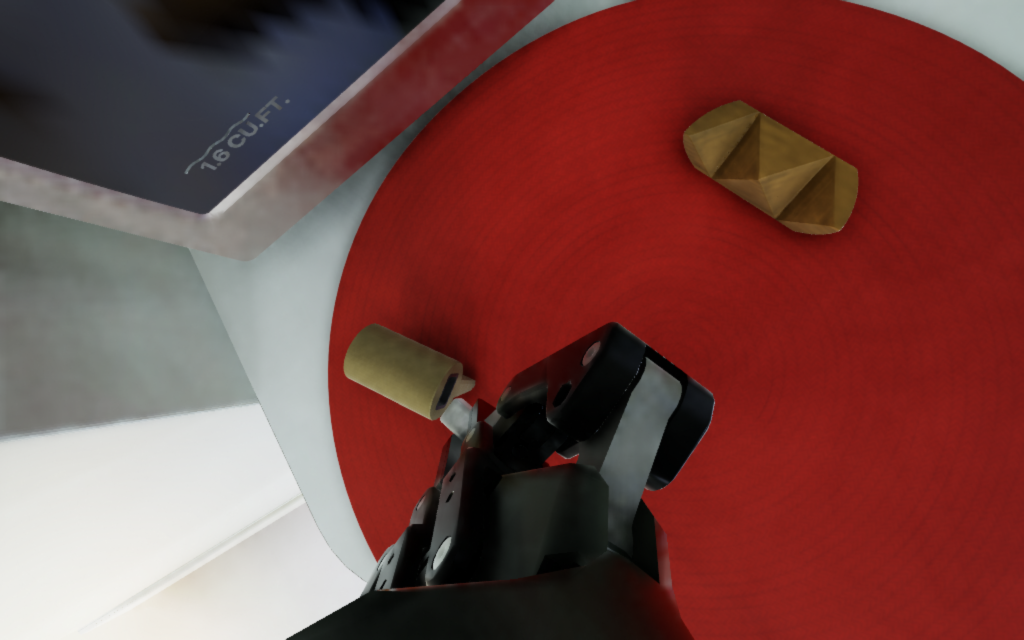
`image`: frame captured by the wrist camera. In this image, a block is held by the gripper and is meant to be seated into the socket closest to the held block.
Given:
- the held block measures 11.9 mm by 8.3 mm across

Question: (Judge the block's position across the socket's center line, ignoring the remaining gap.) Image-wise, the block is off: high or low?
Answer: Low
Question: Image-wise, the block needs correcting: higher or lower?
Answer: Higher
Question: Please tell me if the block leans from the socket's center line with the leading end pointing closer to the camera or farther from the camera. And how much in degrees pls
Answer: Farther, 1°
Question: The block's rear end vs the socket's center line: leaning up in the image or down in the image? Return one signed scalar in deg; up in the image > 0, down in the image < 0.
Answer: -14
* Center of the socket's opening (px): [447, 391]
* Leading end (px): [449, 408]
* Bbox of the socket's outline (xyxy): [436, 376, 457, 406]
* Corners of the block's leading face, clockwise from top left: [454, 397], [461, 396], [445, 418], [437, 419]
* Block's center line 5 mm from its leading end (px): [458, 415]
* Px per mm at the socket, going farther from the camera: 0.7
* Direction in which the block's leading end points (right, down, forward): [-0.76, -0.58, 0.30]
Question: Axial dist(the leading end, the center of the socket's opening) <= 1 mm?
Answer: No
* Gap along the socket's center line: 5 mm
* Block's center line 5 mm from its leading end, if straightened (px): [460, 413]
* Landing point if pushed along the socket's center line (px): [440, 403]
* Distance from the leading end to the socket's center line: 6 mm
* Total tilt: 14°
